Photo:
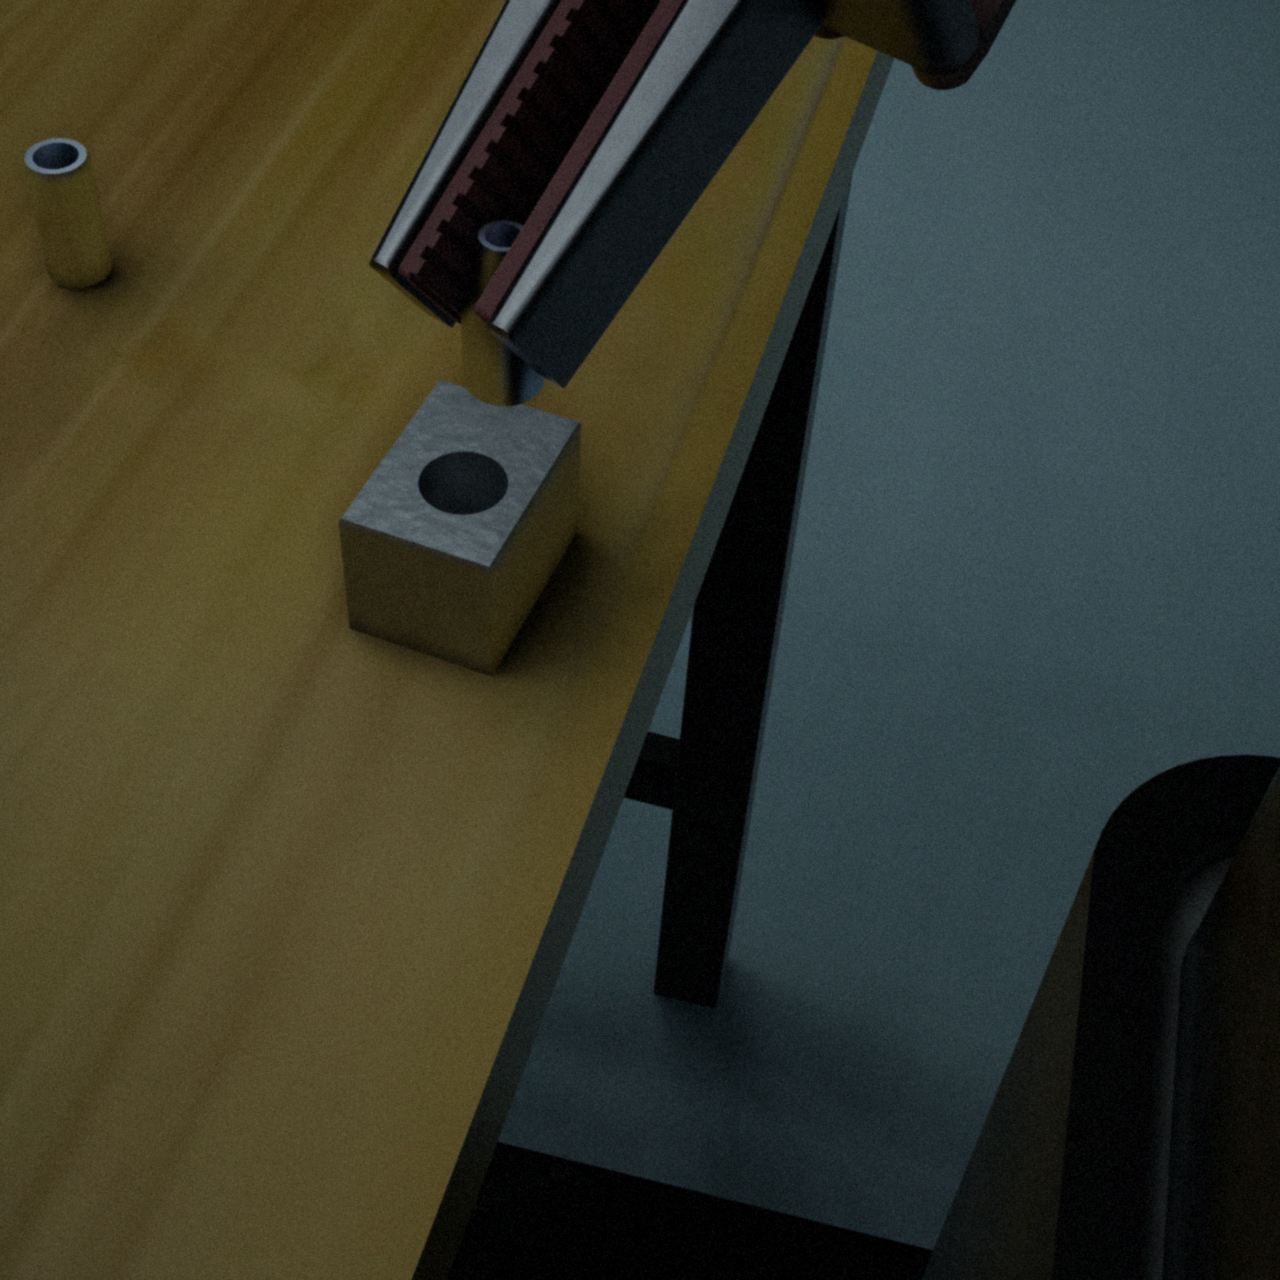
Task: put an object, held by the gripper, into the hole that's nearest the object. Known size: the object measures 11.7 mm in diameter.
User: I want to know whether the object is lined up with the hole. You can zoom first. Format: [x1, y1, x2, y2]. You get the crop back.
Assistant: [200, 160, 760, 720]
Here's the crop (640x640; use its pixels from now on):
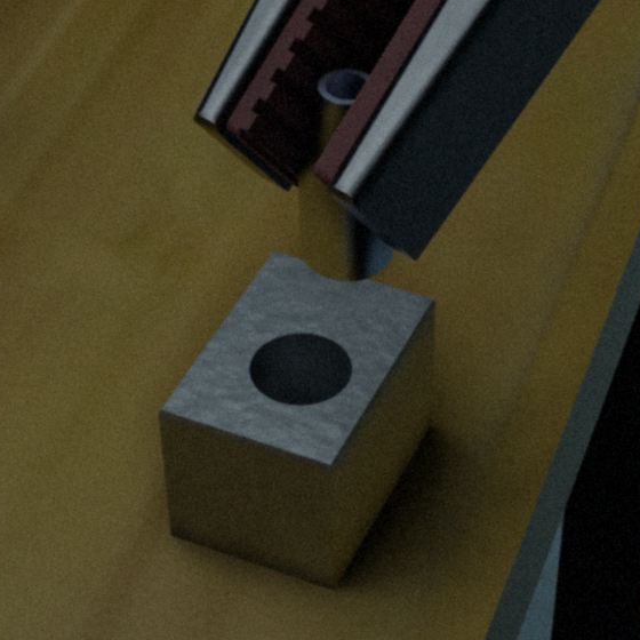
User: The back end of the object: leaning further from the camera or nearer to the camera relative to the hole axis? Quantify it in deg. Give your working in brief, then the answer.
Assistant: If it were straight, the object would be seen about 49° from end-on
It's seen about 49° from end-on
Its back end leans 49 - 49 = 0°
Answer: 0 degrees
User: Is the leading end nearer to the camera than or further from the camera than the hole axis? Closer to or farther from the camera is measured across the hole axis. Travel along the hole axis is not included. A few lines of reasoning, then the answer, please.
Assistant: Leading end at (347, 251), hole at (301, 368)
Gap along the axis ≈ 23.5 mm
Pushed straight in, it lands at (348, 385)
Its miss has a component of 17.4 px nearer to the camera
Scale that way ≈ 5.31 px/mm
Offset = 17.4 / 5.31 = 3.3 mm
Answer: Nearer
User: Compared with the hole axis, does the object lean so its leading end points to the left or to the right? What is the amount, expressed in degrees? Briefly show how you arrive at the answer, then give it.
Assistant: Leading end at (347, 251)
20 mm back along its center line: (347, 121)
If it were straight, that would be at (346, 122)
The difference has a component of 0.6 px to the right
At about 8.54 px/mm, that's 0.6 / 8.54 = 0.1 mm
Its back end leans asin(0.1 / 20) = 0° that way
Answer: 0 degrees
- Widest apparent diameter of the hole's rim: 103 px
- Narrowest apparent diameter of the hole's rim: 72 px
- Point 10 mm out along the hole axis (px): (299, 313)
